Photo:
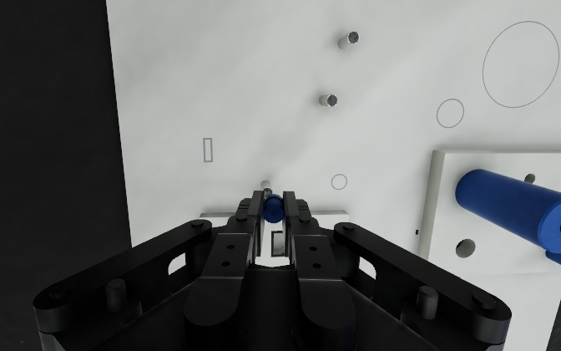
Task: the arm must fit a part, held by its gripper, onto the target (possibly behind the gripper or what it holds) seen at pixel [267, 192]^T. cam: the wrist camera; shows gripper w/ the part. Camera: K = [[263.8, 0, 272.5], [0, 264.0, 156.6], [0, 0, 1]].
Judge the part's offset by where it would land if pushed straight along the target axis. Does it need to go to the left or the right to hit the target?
left
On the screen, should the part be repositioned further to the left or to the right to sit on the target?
It should be repositioned further to the left.
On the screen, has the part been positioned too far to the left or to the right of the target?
It has been positioned too far to the right.
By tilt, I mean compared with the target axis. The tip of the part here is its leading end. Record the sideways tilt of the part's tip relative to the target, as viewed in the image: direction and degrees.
Right, 6°
